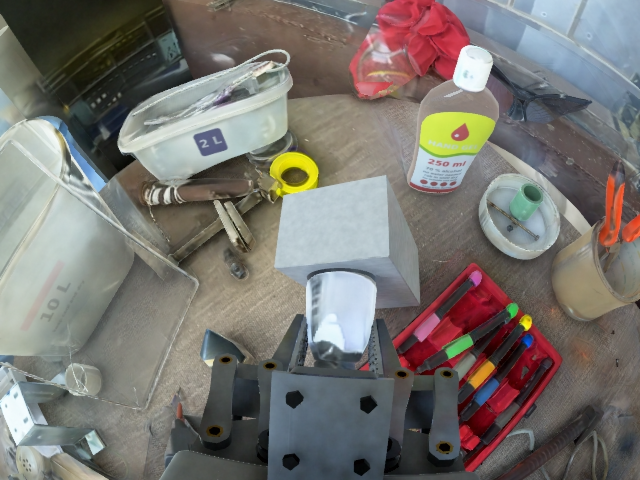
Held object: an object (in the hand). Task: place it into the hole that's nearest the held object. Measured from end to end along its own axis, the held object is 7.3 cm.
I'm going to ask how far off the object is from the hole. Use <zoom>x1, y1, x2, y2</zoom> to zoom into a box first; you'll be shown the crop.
<zoom>270, 230, 410, 370</zoom>
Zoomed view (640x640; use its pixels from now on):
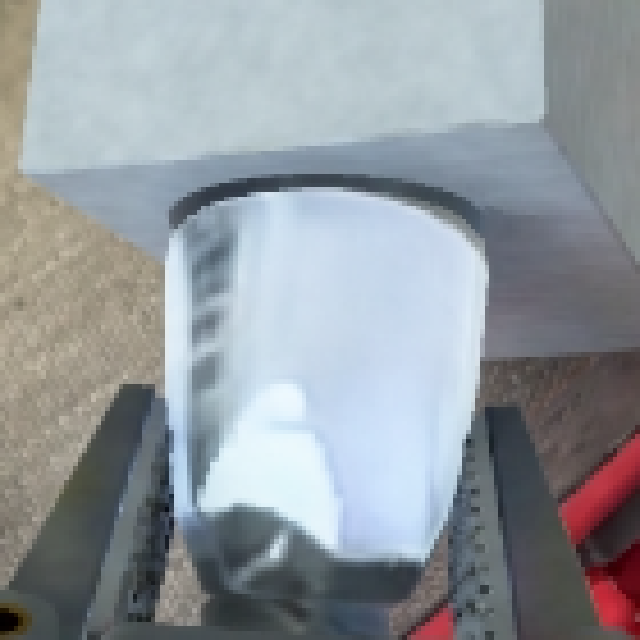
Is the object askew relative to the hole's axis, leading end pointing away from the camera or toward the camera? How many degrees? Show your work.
If it were straight, the object would be seen about 72° from end-on
It's seen about 72° from end-on
Its back end leans 72 - 72 = 0°
Answer: 0°
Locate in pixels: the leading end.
(326, 234)
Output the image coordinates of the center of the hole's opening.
(325, 224)
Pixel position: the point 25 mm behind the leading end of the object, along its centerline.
(319, 414)
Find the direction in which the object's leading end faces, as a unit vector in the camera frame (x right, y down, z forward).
[0.06, -0.90, 0.43]
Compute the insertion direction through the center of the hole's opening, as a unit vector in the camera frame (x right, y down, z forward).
[0.06, -0.91, 0.42]
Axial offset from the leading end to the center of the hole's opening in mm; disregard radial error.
2.9 mm
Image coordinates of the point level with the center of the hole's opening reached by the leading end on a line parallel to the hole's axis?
(327, 214)
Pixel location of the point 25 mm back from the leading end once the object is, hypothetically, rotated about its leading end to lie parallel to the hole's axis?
(318, 415)
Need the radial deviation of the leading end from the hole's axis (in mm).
4.4
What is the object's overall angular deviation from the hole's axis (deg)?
1
